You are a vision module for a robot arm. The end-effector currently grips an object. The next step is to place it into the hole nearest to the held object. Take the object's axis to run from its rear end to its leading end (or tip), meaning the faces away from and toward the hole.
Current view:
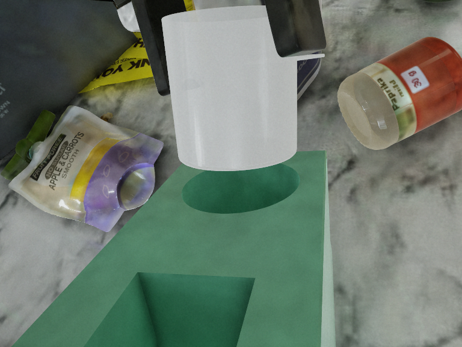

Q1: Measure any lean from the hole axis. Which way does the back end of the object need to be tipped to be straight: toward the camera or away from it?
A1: The back end needs to be tipped toward the camera.
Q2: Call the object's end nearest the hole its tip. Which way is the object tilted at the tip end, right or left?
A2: Left
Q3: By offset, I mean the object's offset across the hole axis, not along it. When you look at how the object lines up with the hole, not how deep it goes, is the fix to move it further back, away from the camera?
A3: No
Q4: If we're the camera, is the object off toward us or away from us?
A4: away from us
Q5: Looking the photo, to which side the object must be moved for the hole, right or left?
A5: Left
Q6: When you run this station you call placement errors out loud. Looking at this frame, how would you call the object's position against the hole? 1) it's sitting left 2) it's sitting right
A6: 2
